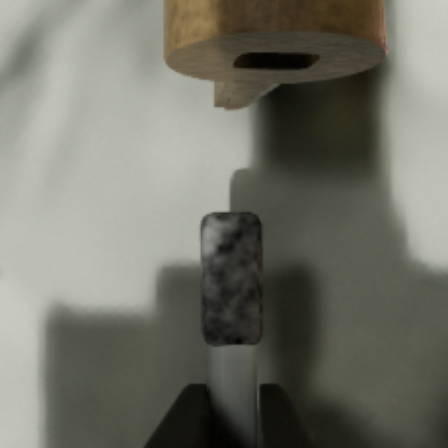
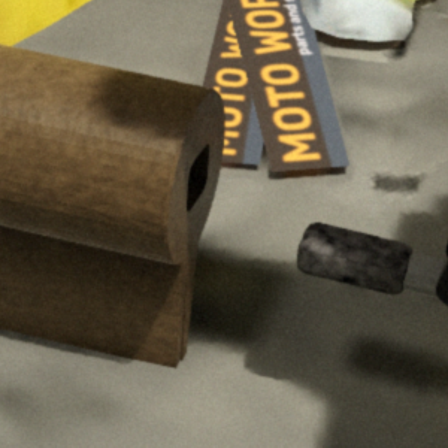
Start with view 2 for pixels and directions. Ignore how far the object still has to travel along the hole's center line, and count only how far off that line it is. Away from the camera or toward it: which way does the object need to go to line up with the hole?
away
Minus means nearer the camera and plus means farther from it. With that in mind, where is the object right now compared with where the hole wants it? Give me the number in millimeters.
-2.5 mm
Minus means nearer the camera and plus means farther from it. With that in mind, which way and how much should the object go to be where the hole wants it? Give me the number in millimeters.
+2.5 mm
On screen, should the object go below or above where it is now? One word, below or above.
above
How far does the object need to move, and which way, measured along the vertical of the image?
8.0 mm toward the top
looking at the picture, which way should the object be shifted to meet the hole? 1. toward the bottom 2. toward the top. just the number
2
